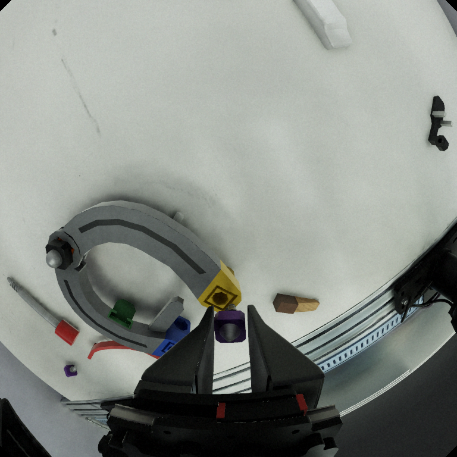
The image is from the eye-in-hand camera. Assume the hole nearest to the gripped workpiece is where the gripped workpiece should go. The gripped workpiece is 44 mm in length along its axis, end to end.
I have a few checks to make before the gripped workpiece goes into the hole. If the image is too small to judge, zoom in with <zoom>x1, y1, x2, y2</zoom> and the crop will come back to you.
<zoom>180, 250, 280, 350</zoom>
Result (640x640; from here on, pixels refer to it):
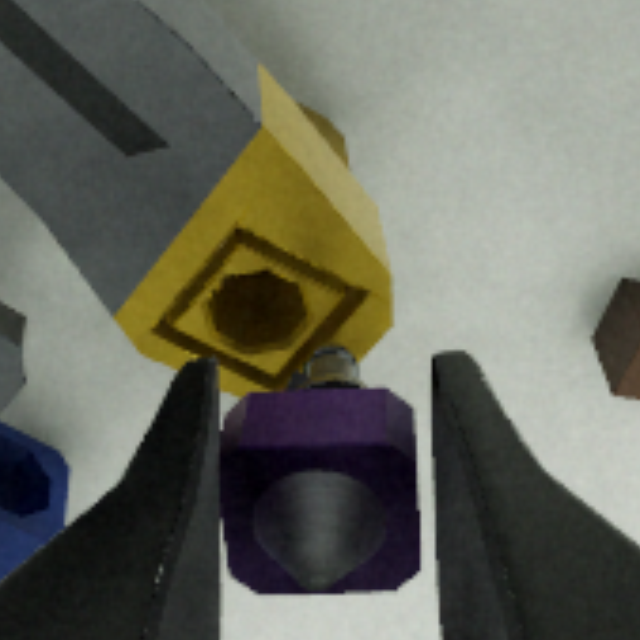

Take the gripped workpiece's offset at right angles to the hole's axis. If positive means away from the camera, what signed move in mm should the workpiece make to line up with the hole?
-7 mm

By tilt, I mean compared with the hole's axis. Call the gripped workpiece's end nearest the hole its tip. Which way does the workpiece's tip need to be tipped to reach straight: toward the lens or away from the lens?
Toward the lens, by 10°.

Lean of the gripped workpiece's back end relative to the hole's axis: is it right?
No

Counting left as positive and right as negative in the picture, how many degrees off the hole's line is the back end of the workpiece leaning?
6°

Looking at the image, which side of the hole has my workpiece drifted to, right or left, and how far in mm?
Right, 9 mm
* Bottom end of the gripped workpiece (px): (331, 359)
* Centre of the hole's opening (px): (257, 313)
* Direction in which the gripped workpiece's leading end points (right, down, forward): [0.05, -0.19, 0.98]
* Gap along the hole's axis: 2 mm
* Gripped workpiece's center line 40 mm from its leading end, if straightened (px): (364, 598)
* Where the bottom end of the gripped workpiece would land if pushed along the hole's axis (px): (330, 348)
